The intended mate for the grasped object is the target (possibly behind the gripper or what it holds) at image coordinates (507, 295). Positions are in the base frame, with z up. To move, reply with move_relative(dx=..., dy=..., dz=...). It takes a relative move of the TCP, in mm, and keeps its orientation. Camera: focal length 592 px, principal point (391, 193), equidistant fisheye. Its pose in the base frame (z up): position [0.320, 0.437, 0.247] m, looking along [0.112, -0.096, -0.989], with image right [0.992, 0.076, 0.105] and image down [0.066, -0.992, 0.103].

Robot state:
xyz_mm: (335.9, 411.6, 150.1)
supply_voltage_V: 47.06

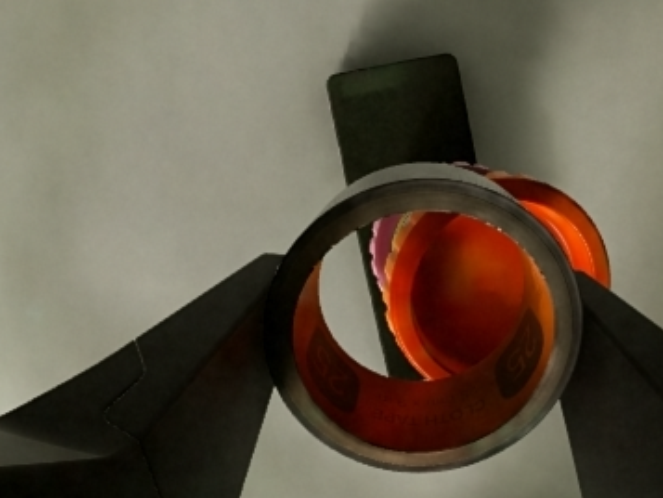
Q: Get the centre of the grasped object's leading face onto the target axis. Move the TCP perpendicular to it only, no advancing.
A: move_relative(dx=20.7, dy=-4.2, dz=0.0)
